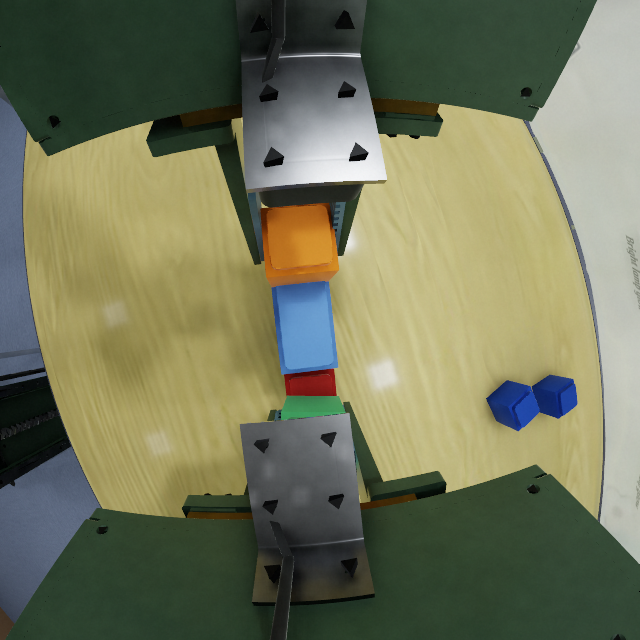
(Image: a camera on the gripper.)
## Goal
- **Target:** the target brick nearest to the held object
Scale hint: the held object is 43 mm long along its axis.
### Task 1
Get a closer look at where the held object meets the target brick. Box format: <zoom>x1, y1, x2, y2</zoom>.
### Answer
<zoom>250, 340, 390, 480</zoom>
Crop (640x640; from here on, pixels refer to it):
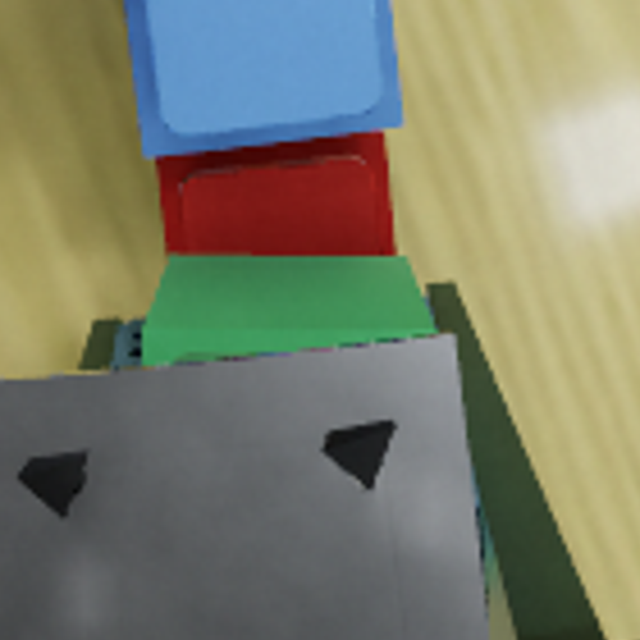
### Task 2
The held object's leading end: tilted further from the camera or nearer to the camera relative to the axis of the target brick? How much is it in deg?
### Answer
2° further
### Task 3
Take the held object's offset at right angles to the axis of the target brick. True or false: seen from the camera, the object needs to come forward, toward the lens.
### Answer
True
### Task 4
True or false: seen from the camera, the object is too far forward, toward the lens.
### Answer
False
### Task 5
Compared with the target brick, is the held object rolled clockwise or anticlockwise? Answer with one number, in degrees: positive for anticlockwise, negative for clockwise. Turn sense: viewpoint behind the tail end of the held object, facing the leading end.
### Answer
-6
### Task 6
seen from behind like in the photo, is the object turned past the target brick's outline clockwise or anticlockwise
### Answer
clockwise
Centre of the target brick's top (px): [284, 264]
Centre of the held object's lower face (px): [287, 369]
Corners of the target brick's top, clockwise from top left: [174, 178], [373, 155], [392, 345], [197, 368]
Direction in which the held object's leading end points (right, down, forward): [-0.02, 0.02, 1.00]
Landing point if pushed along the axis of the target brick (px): [286, 361]
